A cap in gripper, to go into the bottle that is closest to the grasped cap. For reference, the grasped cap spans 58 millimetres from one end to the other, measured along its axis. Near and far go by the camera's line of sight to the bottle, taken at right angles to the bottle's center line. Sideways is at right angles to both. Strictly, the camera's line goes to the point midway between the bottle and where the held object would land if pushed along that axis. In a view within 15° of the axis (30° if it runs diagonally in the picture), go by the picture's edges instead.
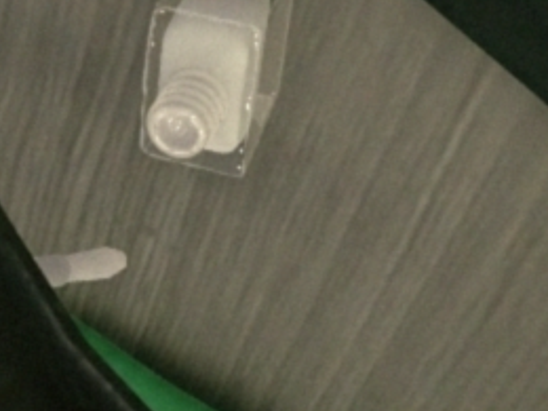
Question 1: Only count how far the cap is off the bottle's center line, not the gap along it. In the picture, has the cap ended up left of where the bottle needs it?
No
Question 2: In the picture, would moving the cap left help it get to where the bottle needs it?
Yes
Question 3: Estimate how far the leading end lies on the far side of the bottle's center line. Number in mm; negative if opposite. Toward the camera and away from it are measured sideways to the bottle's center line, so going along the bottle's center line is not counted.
1.7
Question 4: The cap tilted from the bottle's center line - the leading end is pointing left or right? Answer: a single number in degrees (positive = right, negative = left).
35
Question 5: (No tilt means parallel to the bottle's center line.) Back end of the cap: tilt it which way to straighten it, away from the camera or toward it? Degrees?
Away from the camera, 9°
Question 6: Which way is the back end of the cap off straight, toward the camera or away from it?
Toward the camera, by 9°.
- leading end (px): (121, 260)
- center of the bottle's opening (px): (176, 133)
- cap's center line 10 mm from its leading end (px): (70, 268)
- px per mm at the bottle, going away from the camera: 4.8
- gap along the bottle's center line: 31.3 mm
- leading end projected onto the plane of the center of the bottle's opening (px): (185, 148)
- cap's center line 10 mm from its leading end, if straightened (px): (97, 304)
